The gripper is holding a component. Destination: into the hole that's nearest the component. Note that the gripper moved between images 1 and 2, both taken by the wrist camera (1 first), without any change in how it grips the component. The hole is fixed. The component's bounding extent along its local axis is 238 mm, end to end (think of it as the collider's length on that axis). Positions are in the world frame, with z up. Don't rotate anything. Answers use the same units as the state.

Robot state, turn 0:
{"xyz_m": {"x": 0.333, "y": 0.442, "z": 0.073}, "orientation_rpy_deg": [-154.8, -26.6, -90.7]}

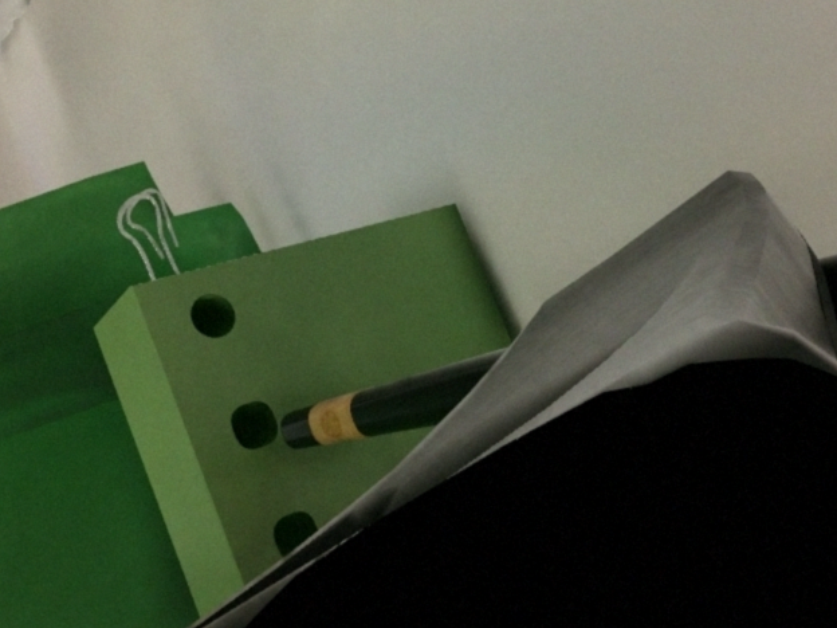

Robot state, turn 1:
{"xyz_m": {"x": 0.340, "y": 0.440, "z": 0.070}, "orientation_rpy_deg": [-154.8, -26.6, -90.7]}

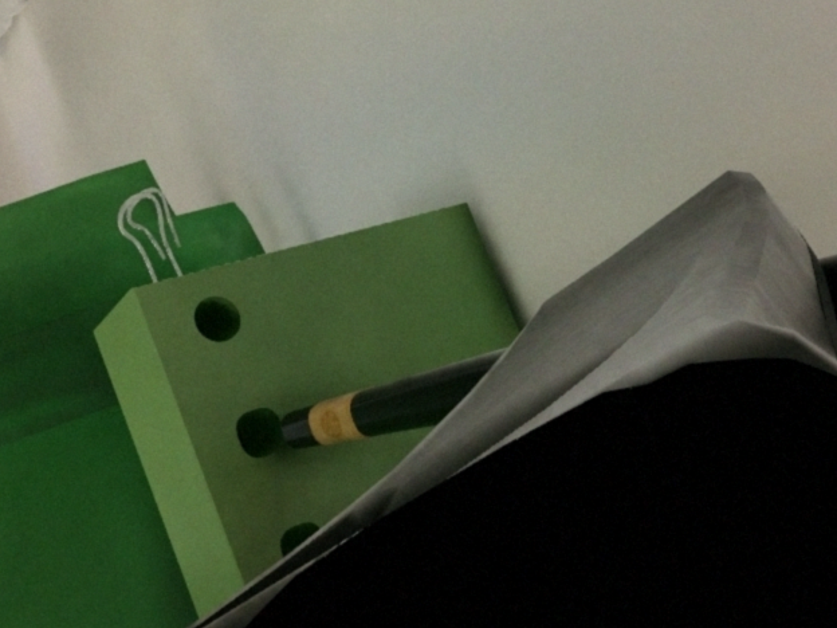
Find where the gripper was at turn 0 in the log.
{"x": 0.333, "y": 0.442, "z": 0.073}
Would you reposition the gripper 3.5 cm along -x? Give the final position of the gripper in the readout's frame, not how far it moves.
{"x": 0.305, "y": 0.440, "z": 0.070}
